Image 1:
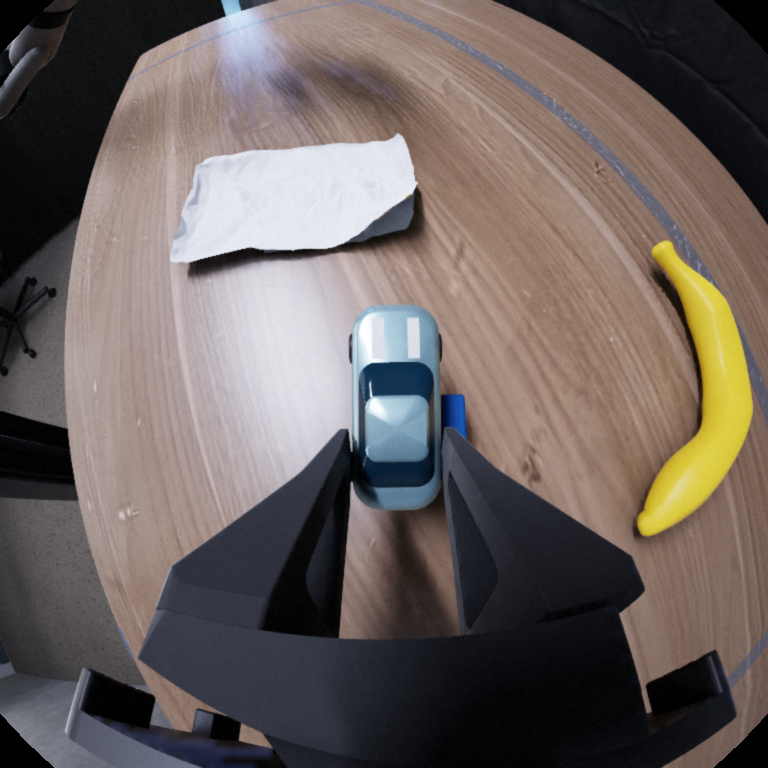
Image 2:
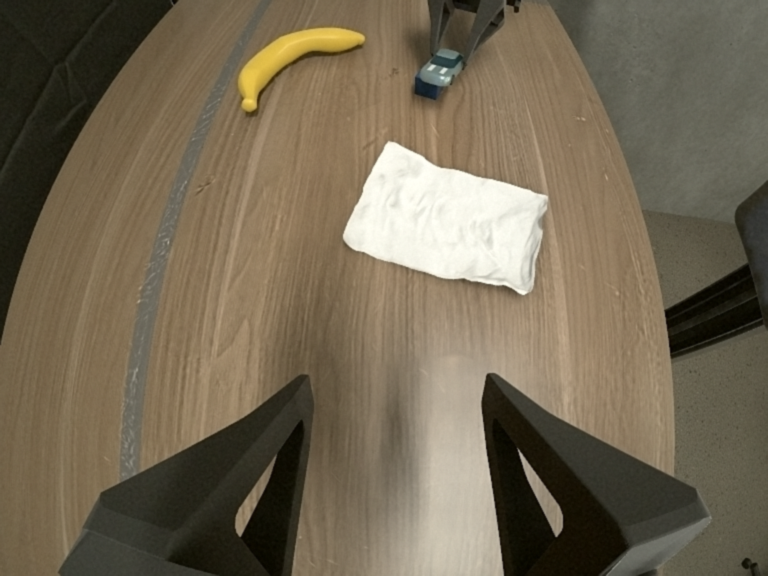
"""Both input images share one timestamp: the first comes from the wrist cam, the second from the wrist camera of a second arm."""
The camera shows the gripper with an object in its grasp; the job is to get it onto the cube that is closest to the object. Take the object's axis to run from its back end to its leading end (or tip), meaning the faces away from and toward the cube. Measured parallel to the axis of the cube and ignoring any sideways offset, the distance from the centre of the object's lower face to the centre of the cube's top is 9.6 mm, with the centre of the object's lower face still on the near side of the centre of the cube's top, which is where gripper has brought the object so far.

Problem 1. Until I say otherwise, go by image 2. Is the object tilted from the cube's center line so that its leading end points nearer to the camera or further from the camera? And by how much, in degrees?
nearer, 10 degrees

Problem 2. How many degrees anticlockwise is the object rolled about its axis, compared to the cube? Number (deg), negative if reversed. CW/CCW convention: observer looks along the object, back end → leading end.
-1

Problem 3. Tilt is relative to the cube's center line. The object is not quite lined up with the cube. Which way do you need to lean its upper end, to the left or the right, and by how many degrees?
To the left, 2°

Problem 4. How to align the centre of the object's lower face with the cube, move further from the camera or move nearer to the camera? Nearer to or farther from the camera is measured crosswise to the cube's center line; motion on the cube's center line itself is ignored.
further

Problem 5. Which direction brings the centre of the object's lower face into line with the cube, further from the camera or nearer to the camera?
further
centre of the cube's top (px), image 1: [435, 425]
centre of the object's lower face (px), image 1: [395, 407]
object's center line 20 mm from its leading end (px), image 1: [397, 406]
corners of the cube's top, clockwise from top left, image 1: [401, 394], [465, 392], [469, 456], [403, 459]
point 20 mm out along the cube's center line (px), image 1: [442, 416]
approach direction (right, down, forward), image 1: [0.03, 0.26, 0.96]
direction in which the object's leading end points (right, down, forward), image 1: [0.01, 0.09, 1.00]
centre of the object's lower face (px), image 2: [443, 72]
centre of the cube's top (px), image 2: [430, 73]
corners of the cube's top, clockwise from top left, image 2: [423, 64], [446, 70], [438, 83], [414, 76]
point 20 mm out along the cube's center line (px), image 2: [431, 58]
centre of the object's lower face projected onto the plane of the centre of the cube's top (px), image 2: [442, 80]
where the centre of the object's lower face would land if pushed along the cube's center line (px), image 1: [395, 412]

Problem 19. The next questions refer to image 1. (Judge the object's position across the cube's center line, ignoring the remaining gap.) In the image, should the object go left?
No

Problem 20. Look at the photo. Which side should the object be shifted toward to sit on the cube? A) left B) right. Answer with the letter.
B
